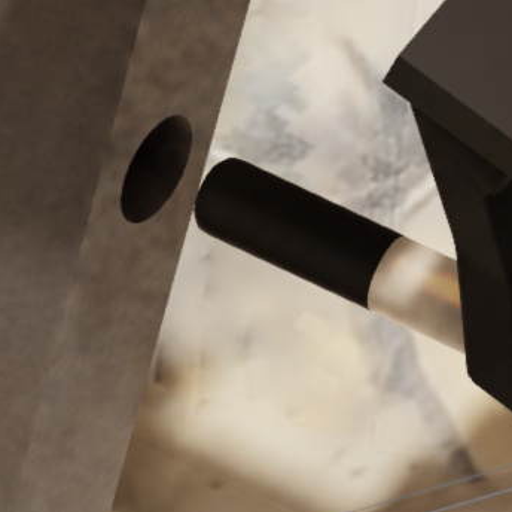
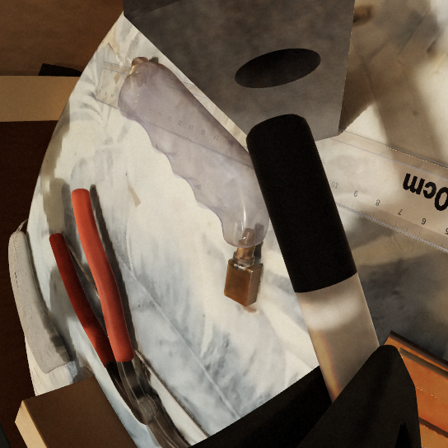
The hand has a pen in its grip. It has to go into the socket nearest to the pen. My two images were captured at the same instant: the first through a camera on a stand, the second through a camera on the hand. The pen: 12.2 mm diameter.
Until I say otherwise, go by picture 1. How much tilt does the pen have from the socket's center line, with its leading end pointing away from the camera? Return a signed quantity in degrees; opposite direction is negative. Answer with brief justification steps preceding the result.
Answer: If it were straight, the pen would be seen about 65° from end-on
It's seen about 69° from end-on
Its rear end leans 69 - 65 = 4° away from the camera, so its leading end points toward the camera
So: -4
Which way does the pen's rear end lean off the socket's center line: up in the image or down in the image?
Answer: Up
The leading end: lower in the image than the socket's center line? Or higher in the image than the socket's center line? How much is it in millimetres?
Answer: Higher, 0.8 mm
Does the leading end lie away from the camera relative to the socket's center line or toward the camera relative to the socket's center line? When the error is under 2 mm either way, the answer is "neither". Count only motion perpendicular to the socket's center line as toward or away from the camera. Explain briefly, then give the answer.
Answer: Picture 1: leading end at (211, 190), socket at (156, 169)
Picture 2: leading end at (274, 124), socket at (278, 69)
Let g be the gap along the axis, d the offset away from picture 1's camera, and s the offset downward in picture 1
s ≈ -0.8 mm
In picture 1 it looks 8.6 mm out along the axis: 0.9 g + 0.44 d = 8.6
In picture 2 it looks -3.3 mm across the axis (right is positive): 0.91 d - 0.41 s = -3.3
Solving: g = 11.5 mm, d = -4.0 mm
So: Toward
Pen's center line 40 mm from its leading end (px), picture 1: (444, 299)
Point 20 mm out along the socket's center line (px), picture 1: (264, 224)
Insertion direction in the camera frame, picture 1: [-0.83, -0.40, 0.40]
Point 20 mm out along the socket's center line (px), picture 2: (302, 165)
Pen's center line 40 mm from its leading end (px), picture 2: (340, 327)
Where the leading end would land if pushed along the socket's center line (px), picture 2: (260, 69)
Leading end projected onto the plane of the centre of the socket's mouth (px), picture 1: (148, 159)
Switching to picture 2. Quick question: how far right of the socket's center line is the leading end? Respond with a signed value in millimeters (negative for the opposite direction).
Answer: -3.4
